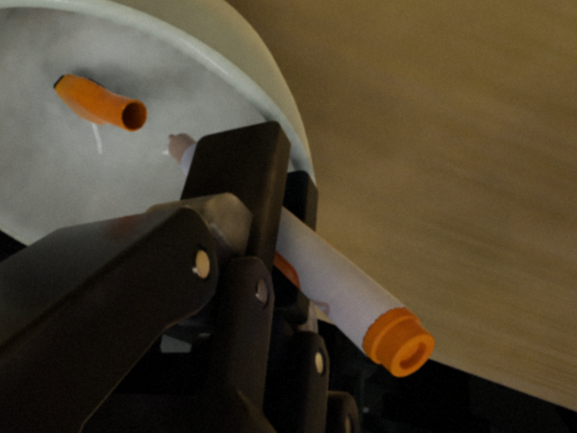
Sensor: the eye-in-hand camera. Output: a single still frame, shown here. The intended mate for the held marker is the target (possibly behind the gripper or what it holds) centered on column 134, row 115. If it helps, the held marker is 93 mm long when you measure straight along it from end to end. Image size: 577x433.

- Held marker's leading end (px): [170, 136]
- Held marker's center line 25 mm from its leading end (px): [209, 173]
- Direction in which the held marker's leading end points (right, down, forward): [-0.39, -0.43, 0.81]
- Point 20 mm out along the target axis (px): [168, 127]
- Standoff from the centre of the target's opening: 20.1 mm
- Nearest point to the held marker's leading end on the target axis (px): [168, 127]
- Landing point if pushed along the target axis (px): [135, 124]
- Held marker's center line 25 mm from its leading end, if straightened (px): [224, 155]
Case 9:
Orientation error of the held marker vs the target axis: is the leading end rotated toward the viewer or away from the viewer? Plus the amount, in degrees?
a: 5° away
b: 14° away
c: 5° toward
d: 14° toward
a
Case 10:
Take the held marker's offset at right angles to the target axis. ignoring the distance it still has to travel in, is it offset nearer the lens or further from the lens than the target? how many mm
further from the lens, 1.6 mm
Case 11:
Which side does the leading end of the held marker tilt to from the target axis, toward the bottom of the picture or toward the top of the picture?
Up
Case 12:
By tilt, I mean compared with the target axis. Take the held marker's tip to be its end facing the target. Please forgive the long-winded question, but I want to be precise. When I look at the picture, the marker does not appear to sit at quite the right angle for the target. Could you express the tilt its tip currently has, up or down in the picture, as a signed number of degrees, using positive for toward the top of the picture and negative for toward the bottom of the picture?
+13°
